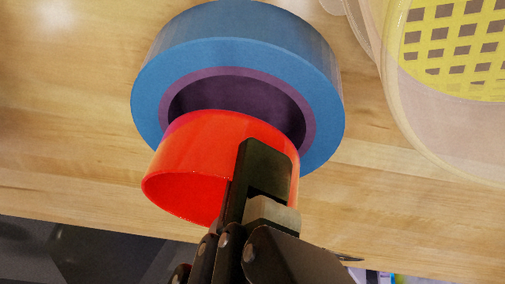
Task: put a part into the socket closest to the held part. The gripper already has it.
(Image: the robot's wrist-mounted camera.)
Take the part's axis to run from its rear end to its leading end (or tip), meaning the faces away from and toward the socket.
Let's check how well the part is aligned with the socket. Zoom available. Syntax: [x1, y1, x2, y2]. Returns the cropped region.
[170, 50, 390, 270]
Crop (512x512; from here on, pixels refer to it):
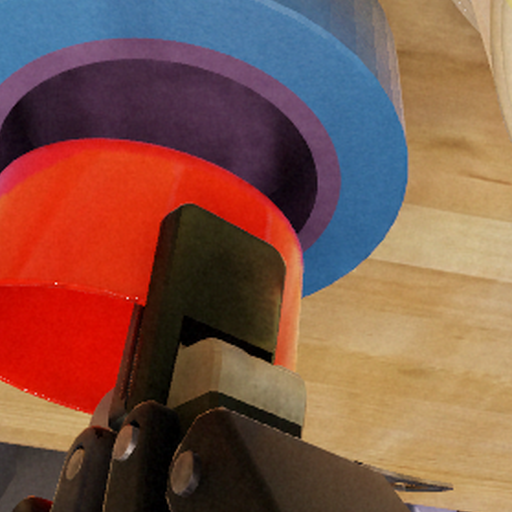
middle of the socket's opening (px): [155, 185]
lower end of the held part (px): [150, 221]
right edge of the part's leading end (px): [291, 255]
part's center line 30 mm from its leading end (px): [117, 346]
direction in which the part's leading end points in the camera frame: [0.20, -0.84, 0.50]
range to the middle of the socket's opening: 18.6 cm
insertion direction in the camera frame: [0.09, -0.76, 0.64]
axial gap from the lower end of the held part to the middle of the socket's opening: 8.2 mm
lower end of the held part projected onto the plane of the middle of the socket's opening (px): [155, 194]
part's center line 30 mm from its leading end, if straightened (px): [132, 338]
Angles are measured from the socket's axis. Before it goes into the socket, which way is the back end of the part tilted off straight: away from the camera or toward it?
The back end is tilted 10° away from the camera.
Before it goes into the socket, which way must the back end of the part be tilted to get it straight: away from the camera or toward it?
The back end must be tilted 10° toward the camera.
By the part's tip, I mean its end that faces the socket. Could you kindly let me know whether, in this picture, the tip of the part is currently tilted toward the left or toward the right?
The tip is tilted toward the right.
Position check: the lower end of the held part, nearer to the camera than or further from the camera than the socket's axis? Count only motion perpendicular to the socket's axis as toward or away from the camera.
further
